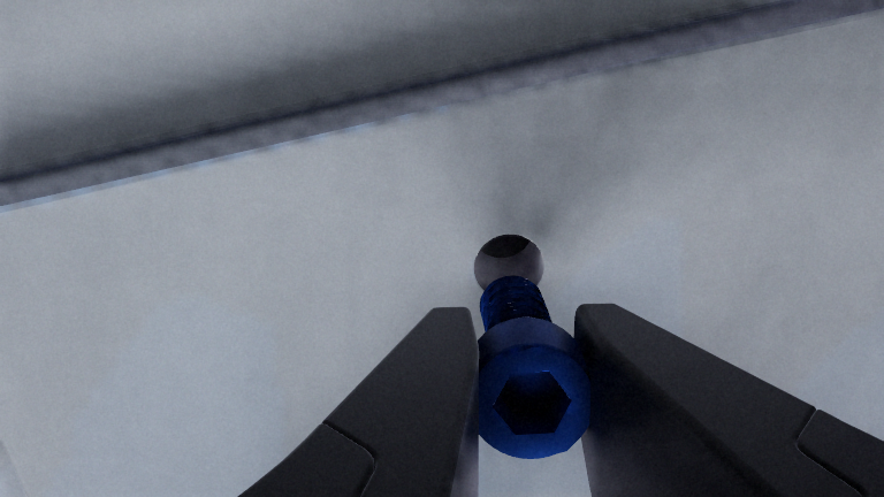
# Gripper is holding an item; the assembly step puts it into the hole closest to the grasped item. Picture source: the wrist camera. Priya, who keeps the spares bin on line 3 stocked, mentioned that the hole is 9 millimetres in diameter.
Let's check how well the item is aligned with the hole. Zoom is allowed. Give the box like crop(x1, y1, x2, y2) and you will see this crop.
crop(380, 120, 690, 430)
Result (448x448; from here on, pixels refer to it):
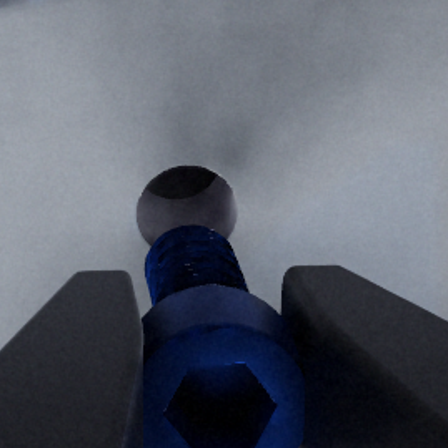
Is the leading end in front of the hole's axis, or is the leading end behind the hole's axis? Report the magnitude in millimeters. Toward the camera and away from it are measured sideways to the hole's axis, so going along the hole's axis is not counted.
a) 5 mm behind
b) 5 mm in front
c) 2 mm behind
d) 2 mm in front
c
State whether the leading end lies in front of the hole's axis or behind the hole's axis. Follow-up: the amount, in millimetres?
2 mm behind
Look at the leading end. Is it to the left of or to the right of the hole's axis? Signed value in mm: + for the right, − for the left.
-1
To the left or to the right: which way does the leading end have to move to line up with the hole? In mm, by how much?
1 mm right
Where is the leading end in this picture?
(190, 266)
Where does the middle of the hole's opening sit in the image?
(187, 213)
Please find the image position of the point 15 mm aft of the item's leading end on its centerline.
(205, 333)
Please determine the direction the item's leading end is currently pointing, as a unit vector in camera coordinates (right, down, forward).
[-0.01, -0.29, 0.96]
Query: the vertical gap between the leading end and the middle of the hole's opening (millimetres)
8
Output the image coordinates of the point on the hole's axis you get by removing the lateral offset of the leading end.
(193, 248)
